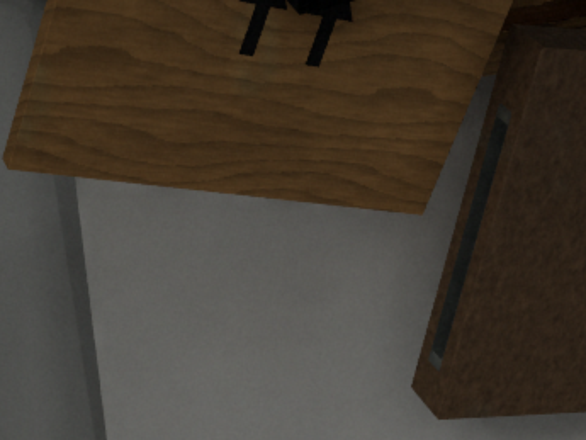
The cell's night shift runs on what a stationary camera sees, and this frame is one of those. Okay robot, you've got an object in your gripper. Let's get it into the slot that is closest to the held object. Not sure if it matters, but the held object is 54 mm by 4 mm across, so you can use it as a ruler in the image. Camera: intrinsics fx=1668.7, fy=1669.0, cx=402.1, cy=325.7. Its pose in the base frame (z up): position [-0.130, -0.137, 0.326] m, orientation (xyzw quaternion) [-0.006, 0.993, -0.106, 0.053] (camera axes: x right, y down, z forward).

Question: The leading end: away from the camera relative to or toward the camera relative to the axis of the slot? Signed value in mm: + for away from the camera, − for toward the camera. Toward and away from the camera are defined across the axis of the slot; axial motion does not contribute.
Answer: -7
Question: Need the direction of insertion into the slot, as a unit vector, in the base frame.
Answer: [-0.81, -0.14, -0.57]
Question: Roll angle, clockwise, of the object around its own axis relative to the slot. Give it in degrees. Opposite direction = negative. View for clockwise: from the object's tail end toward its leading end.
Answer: +5
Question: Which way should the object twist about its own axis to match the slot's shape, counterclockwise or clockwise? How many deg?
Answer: counterclockwise, 5°
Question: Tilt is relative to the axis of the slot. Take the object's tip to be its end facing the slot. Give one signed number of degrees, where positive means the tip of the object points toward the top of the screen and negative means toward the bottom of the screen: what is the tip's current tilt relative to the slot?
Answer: -5
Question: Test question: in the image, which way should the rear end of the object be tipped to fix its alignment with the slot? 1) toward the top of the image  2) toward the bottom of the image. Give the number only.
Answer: 2
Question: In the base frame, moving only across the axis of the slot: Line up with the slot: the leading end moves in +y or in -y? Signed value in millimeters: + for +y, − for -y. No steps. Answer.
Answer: +26
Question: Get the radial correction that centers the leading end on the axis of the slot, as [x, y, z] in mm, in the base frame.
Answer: [5.2, 26.3, -13.9]
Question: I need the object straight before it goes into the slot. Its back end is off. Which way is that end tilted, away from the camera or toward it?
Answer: Toward the camera.
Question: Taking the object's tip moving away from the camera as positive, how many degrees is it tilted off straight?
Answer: 4°
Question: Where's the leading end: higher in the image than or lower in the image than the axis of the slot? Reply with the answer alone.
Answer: higher
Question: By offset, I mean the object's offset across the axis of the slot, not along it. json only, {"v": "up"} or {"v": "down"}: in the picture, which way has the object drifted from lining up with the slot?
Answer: {"v": "up"}
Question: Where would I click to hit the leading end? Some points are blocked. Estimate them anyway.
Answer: (467, 96)
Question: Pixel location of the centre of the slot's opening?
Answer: (468, 241)
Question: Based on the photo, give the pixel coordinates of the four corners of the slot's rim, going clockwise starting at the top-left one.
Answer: (496, 115), (507, 125), (441, 360), (431, 349)
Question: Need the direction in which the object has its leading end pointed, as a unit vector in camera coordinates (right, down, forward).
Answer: [0.83, 0.05, 0.55]
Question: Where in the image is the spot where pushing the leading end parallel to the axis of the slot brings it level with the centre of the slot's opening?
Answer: (491, 98)
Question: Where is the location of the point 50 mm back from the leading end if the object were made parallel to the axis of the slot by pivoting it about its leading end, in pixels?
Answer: (238, 83)
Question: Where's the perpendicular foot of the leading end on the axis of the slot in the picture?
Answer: (444, 241)
